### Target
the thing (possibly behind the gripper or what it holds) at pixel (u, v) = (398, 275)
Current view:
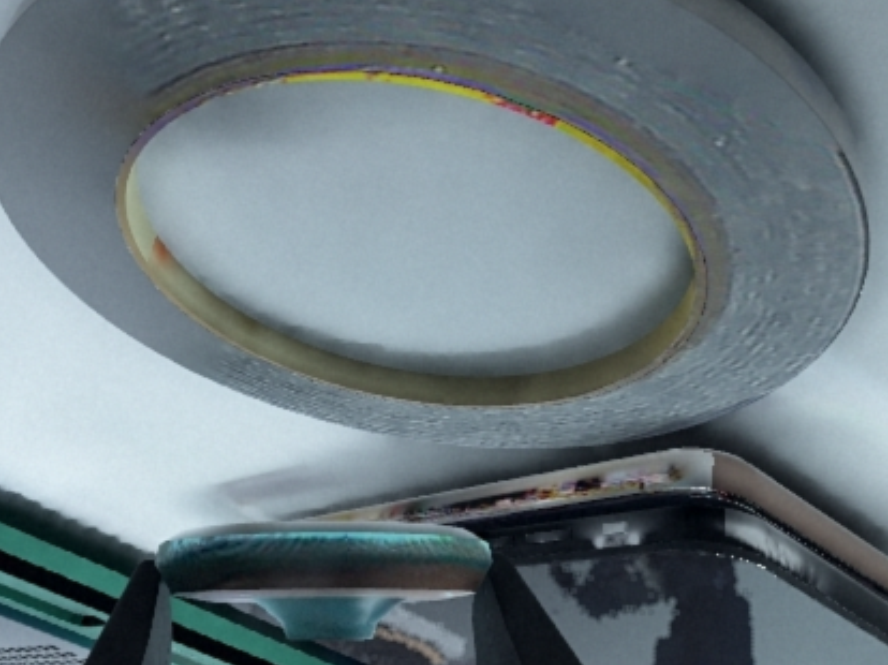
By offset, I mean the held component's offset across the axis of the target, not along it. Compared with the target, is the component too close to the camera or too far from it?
Too far

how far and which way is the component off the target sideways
3 mm left

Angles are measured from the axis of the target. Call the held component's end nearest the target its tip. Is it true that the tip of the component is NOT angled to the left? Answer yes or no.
no

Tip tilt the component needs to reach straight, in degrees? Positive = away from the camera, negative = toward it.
+13°

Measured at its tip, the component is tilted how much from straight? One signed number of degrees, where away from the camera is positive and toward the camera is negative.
-13°
